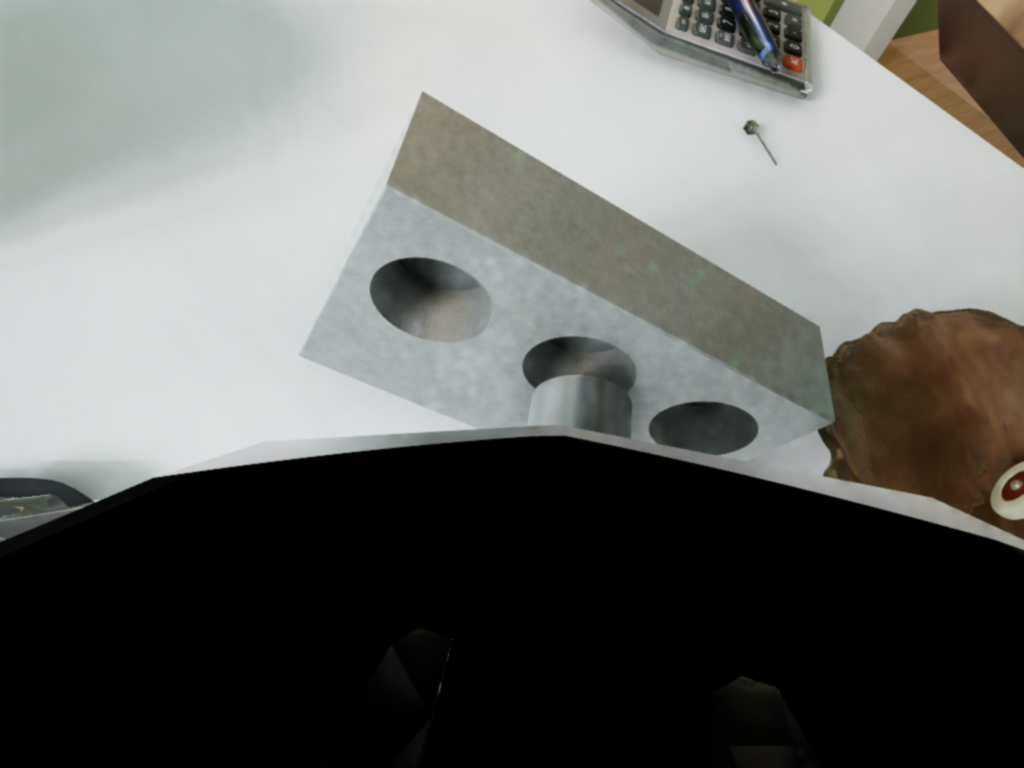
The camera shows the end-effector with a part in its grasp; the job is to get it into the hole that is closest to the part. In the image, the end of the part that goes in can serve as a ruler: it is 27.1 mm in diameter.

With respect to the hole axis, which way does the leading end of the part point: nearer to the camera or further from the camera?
Nearer
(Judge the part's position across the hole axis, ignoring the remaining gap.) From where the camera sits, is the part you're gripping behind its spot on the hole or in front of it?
Behind
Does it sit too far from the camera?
Yes.
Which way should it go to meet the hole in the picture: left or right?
Left
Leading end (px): [581, 401]
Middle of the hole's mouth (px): [578, 372]
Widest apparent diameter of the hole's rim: 115 px
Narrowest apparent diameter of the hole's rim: 67 px
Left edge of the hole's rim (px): [522, 367]
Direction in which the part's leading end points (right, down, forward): [0.15, -0.83, 0.53]
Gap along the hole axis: 1.8 mm
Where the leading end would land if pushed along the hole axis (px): [582, 395]
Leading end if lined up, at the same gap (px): [578, 378]
